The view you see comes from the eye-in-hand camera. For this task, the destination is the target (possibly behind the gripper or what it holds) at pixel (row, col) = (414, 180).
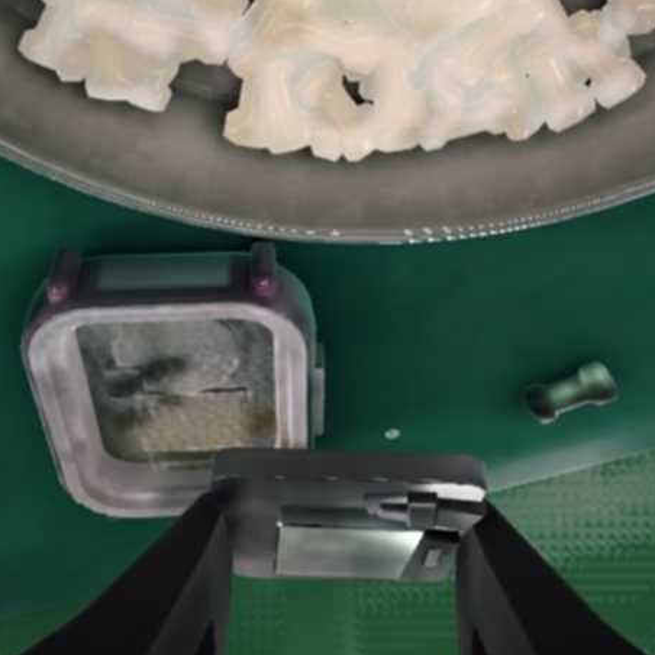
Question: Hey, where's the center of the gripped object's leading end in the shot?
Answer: x=344, y=509
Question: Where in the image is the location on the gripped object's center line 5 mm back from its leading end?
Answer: x=343, y=552
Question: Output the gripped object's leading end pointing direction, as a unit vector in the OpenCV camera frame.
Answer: [0.02, -0.81, 0.58]
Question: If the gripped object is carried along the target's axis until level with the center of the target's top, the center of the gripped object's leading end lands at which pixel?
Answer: x=335, y=406
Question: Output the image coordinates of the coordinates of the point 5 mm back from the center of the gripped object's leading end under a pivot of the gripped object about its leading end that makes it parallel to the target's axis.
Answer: x=348, y=547
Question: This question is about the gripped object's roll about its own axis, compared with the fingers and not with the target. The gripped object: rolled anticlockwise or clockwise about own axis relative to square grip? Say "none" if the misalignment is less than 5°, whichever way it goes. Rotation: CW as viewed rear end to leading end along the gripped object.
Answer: none
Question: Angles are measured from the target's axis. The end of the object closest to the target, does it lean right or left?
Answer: It leans right.
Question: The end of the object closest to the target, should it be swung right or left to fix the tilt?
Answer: It should be swung left.
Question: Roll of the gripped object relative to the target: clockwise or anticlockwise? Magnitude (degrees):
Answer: Anticlockwise, 1°
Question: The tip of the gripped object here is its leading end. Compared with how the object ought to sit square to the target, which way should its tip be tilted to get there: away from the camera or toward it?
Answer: Away from the camera
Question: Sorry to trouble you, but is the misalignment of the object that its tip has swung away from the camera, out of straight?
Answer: No
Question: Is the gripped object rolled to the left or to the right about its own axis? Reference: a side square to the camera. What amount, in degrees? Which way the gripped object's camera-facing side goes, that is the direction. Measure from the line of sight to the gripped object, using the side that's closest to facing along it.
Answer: Right, 1°
